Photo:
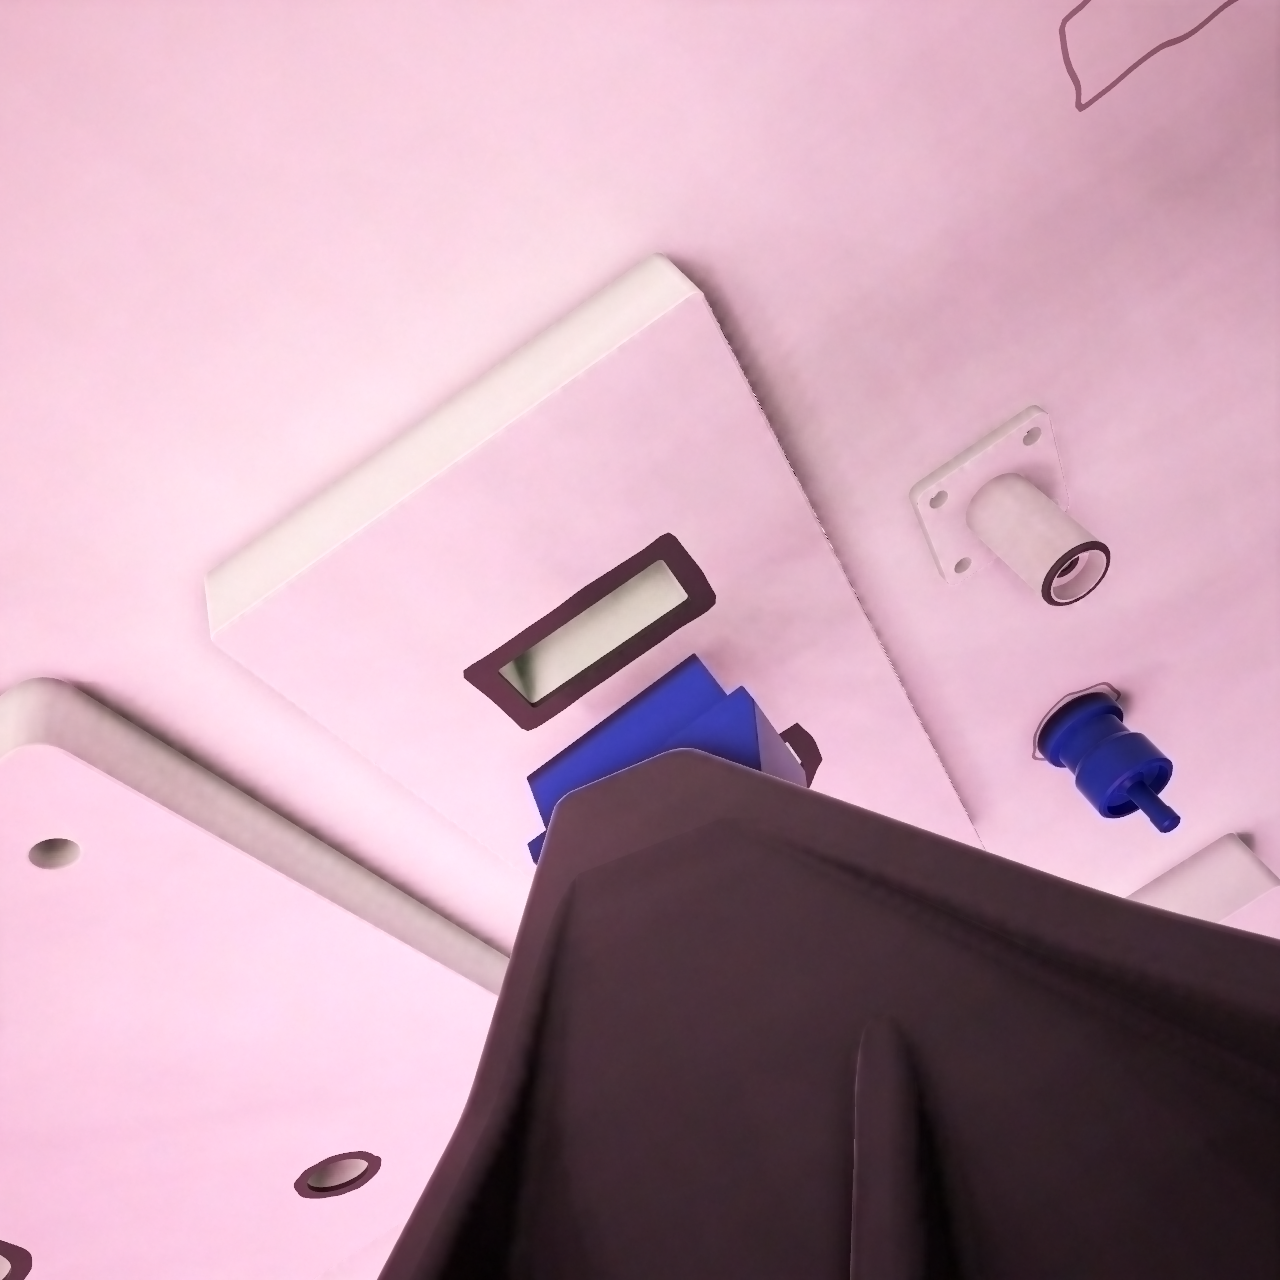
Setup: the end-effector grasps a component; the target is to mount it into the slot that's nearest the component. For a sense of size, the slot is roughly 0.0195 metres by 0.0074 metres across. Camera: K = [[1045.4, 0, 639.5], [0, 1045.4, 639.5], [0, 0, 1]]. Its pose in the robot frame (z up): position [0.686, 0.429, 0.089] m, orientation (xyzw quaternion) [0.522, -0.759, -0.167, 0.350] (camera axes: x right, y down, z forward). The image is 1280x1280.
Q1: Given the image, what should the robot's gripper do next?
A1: Swing the component's rear end 15° to the far side, pivoting on its leading end. Move the component 1.7 mm right. Then guide it straight in.
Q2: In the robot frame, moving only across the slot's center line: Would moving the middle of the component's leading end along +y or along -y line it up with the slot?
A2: -y
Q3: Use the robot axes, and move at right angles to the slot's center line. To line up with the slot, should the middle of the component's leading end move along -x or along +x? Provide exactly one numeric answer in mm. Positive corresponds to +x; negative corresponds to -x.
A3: +0.2
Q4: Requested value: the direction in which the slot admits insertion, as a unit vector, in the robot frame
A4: [0.00, 0.00, -1.00]
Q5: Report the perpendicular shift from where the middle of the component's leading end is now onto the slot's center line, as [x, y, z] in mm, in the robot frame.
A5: [0.2, -1.7, 0.0]
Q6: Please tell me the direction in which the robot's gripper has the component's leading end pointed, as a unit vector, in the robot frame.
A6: [-0.26, 0.00, -0.97]
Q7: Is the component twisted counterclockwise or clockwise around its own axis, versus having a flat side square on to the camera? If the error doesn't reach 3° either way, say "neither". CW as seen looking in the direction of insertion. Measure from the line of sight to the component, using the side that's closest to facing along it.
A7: counterclockwise
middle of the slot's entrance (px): (595,636)
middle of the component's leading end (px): (628,737)
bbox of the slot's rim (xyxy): [494, 556, 693, 710]
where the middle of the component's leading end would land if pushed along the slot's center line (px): (580,643)
